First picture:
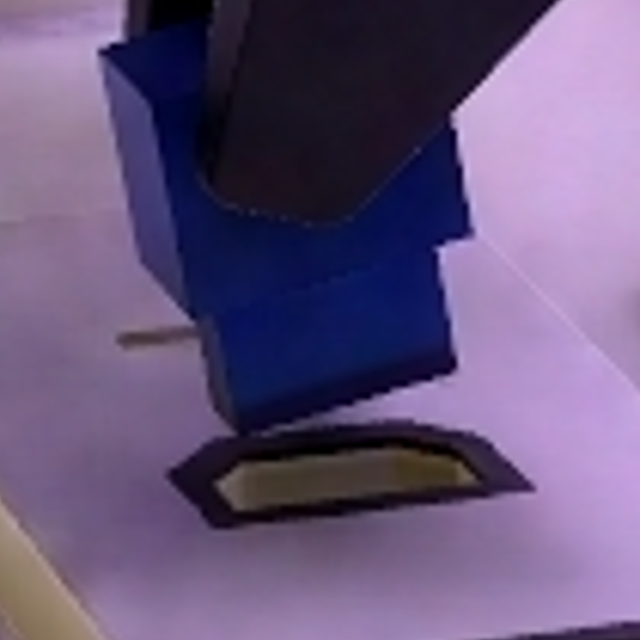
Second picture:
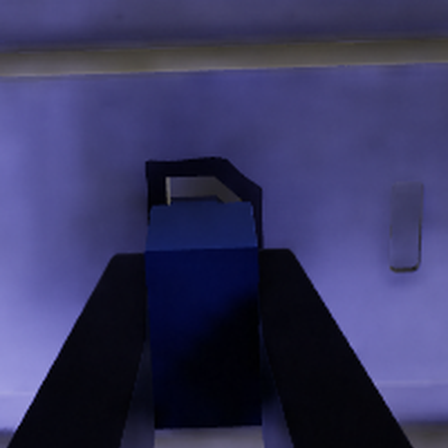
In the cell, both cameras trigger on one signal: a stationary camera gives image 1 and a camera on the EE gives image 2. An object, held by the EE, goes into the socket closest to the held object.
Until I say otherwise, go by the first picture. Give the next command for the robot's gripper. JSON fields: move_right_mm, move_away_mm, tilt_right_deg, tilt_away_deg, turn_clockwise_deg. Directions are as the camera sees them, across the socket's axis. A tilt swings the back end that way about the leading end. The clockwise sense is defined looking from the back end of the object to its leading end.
{"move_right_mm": 0.7, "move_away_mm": 0.5, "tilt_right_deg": 10, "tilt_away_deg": 3, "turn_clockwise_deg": 0}
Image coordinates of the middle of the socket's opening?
[340, 469]
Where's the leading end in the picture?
[330, 385]
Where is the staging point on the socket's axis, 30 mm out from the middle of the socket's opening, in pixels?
[345, 60]
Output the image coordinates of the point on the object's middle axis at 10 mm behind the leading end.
[306, 254]
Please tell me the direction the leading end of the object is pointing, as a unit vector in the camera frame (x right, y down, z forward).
[0.20, 0.89, 0.41]
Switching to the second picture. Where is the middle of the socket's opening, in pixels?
[205, 236]
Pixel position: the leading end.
[204, 255]
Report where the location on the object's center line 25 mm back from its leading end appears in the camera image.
[204, 334]
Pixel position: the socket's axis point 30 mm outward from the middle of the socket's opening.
[207, 369]
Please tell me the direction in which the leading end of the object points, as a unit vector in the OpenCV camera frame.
[0.01, -0.23, 0.97]
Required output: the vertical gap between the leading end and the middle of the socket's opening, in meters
0.006 m
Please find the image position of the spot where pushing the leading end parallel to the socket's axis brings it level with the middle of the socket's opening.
[203, 231]
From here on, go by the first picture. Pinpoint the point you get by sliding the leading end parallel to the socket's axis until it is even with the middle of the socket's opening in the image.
[329, 472]
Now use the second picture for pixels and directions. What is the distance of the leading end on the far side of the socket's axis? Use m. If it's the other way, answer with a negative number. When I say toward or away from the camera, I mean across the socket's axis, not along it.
-0.001
